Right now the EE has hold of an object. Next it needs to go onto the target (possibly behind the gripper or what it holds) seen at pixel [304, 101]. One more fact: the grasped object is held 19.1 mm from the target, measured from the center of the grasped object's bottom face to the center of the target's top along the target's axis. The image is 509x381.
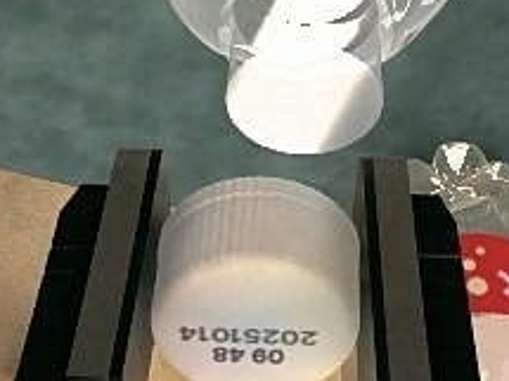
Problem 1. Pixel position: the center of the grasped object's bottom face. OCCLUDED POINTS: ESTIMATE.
(259, 252)

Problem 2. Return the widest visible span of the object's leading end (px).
202 px

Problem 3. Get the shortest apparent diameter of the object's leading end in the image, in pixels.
145 px

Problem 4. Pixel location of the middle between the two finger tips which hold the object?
(260, 220)

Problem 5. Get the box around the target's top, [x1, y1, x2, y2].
[225, 43, 382, 153]

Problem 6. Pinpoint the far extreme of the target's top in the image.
(301, 154)

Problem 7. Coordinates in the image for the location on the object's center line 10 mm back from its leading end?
(256, 304)

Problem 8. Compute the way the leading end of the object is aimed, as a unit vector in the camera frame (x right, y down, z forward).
[-0.01, -0.51, 0.86]

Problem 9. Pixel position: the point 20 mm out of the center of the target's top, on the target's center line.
(302, 203)

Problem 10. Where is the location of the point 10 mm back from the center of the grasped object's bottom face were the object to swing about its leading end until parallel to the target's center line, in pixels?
(256, 311)

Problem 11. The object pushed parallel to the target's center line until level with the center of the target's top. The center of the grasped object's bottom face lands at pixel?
(265, 155)

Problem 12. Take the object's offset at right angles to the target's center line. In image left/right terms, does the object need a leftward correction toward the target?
No

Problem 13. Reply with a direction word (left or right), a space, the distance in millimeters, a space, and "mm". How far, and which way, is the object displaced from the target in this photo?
left 6.0 mm

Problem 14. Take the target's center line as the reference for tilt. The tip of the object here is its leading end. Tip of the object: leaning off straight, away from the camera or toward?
Away

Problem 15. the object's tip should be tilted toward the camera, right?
yes

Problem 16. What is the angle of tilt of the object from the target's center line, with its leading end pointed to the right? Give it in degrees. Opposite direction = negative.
0

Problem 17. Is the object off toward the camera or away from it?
away
